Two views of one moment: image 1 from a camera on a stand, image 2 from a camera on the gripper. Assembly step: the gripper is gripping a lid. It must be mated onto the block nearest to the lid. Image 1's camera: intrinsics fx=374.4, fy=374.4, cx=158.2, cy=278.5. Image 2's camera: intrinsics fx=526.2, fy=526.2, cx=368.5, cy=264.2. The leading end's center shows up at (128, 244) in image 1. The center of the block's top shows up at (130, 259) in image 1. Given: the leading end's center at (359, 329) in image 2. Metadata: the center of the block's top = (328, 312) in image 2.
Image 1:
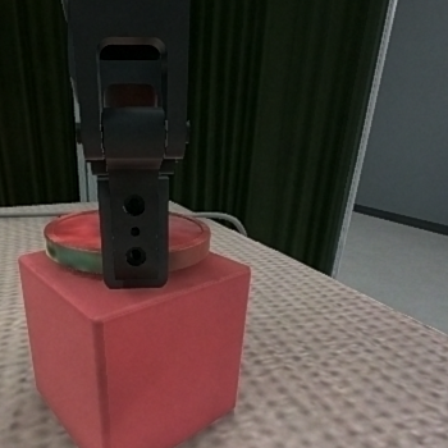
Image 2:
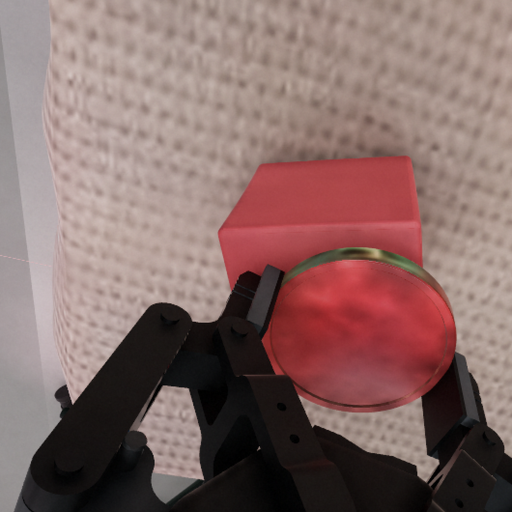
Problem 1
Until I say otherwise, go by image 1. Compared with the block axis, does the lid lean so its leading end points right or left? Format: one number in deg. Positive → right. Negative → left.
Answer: -1
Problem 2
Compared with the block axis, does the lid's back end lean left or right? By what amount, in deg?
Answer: right, 1°
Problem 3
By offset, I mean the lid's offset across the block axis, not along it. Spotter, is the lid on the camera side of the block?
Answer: No
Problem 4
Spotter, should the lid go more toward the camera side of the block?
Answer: Yes
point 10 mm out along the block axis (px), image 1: (130, 236)
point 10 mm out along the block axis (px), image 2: (326, 329)
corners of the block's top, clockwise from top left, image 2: (214, 230), (422, 219), (425, 382), (252, 389)
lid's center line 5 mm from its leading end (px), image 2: (358, 337)
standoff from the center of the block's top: 2 mm
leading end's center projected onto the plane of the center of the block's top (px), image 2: (359, 325)
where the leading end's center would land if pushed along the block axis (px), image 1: (128, 249)
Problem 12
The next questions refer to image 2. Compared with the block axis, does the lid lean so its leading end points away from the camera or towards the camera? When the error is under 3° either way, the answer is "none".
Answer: none
